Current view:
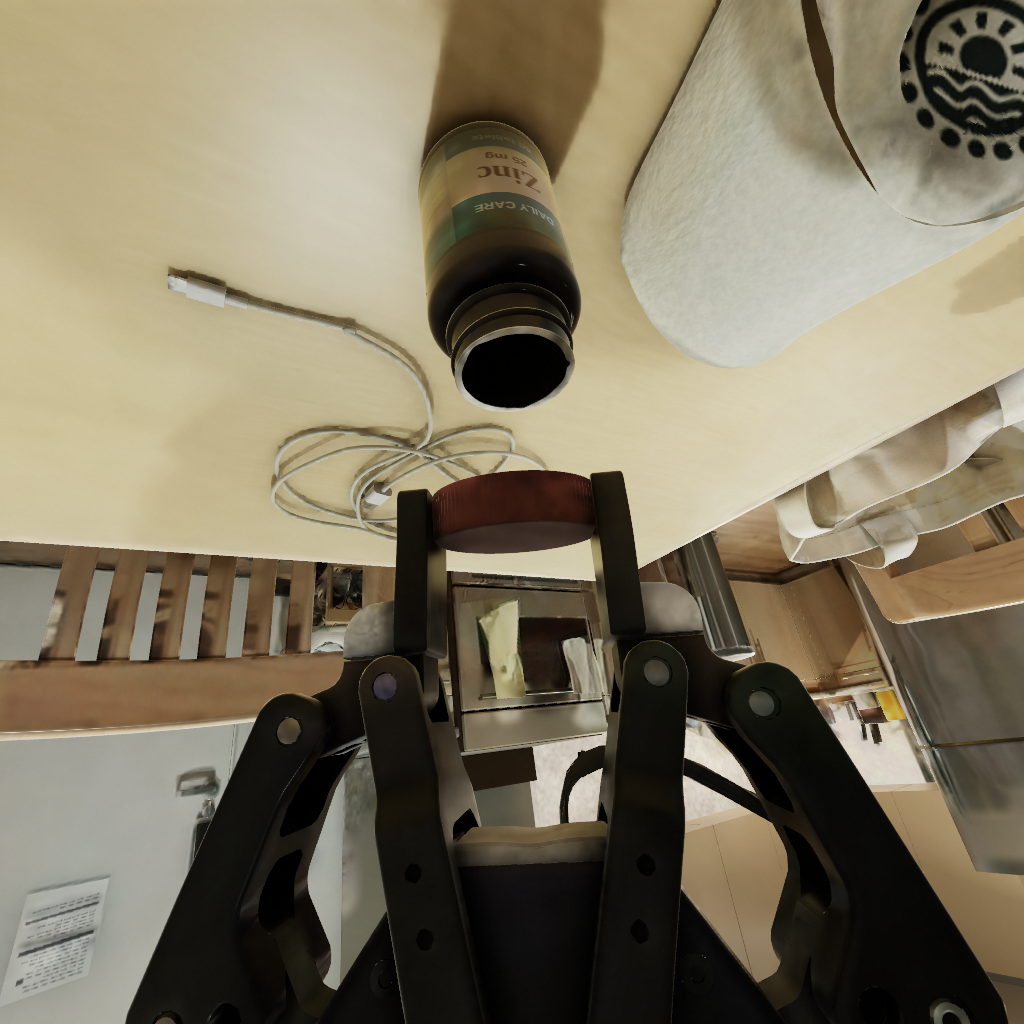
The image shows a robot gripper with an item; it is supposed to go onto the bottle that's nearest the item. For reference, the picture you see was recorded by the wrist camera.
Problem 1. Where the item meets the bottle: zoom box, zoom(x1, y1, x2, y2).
zoom(310, 280, 650, 620)
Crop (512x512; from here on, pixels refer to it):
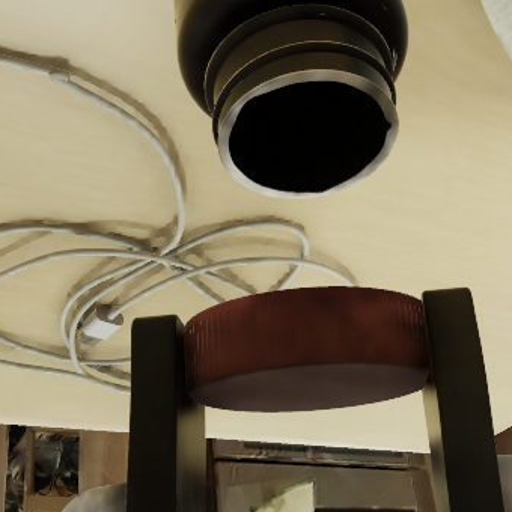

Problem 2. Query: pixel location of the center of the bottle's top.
(309, 143)

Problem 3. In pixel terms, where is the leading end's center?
(307, 326)

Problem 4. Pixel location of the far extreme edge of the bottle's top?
(316, 198)

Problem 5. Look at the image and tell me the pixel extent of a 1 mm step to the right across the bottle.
5.2

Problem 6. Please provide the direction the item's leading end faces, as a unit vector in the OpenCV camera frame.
[-0.07, -0.97, 0.24]

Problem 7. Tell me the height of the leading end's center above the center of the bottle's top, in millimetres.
40

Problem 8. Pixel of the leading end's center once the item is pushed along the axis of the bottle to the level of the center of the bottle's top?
(280, 140)

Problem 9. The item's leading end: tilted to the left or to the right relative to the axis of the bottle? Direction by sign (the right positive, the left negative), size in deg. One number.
4

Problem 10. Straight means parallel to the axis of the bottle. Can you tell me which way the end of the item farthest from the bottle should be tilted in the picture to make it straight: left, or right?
Right

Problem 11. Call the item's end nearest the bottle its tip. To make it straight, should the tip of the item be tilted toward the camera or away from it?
The tip should be tilted 12° away from the camera.

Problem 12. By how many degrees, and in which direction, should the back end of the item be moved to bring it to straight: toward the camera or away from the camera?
12°, toward the camera

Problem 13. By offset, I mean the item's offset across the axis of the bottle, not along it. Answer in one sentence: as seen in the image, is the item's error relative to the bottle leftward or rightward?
Its error is leftward.

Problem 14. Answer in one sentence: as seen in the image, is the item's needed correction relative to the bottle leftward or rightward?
Its needed correction is rightward.

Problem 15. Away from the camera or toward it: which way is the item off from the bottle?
toward
